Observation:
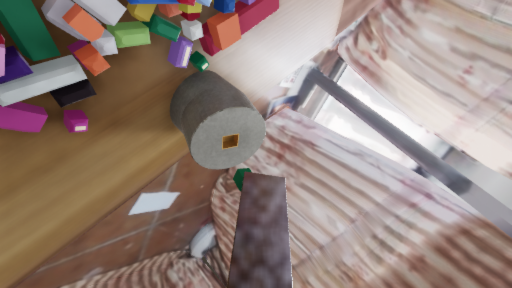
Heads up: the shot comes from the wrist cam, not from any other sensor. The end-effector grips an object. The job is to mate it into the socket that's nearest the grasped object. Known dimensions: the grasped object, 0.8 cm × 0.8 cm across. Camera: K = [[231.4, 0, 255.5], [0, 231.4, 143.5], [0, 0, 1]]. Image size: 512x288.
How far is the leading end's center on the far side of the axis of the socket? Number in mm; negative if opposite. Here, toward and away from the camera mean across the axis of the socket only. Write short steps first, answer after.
Leading end at [241, 173], socket at [230, 141]
Gap along the axis ≈ 32.3 mm
Pushed straight in, it lands at [222, 137]
Its miss has a component of 6.7 px nearer to the camera
Scale that way ≈ 1.05 px/mm
Offset = 6.7 / 1.05 = 6.4 mm
Final answer: -6.4
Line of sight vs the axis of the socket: 46°
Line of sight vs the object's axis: 54°
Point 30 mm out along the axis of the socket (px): [247, 173]
